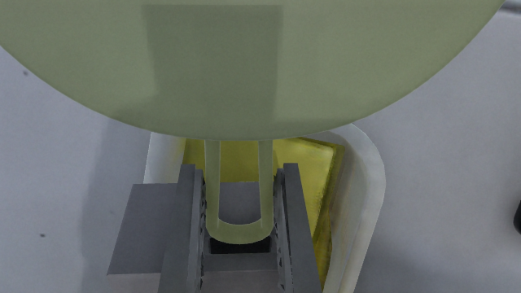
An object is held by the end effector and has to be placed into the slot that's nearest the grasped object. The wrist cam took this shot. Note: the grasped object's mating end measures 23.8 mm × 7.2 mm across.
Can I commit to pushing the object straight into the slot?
No. Tilt the object's tail end 5° away from the viewer, pivoting on its leading end. Then guide it straight in.
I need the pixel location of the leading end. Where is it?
(240, 237)
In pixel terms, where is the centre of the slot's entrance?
(240, 244)
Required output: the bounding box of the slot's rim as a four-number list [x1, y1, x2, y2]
[207, 235, 273, 254]
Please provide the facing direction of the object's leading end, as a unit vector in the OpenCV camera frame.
[-0.03, 0.72, 0.69]
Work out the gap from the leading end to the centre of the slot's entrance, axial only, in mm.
4 mm
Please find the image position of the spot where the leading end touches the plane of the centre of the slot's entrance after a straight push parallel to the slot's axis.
(240, 244)
